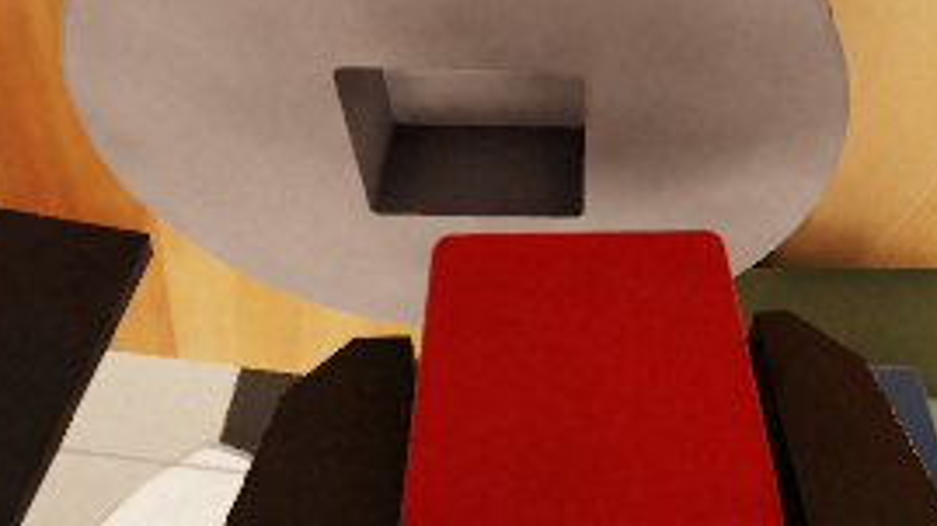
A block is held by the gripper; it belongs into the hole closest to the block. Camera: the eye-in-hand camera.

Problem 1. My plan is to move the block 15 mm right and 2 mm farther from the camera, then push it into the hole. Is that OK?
Not yet. That move goes the wrong way. Tilt the block's rear end 3.4 degrees left and 2.1 degrees farther from the camera, pivoting on its leading end. Shift the block 15 mm left and 2 mm farther from the camera. Then slide it straight in.
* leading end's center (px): (576, 304)
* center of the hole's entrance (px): (469, 149)
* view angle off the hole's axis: 51.1 degrees
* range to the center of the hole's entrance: 11.5 cm
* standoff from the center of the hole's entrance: 23 mm
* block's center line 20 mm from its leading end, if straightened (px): (568, 497)
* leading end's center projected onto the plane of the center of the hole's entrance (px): (582, 147)
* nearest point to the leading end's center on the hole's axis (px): (442, 307)
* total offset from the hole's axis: 15 mm
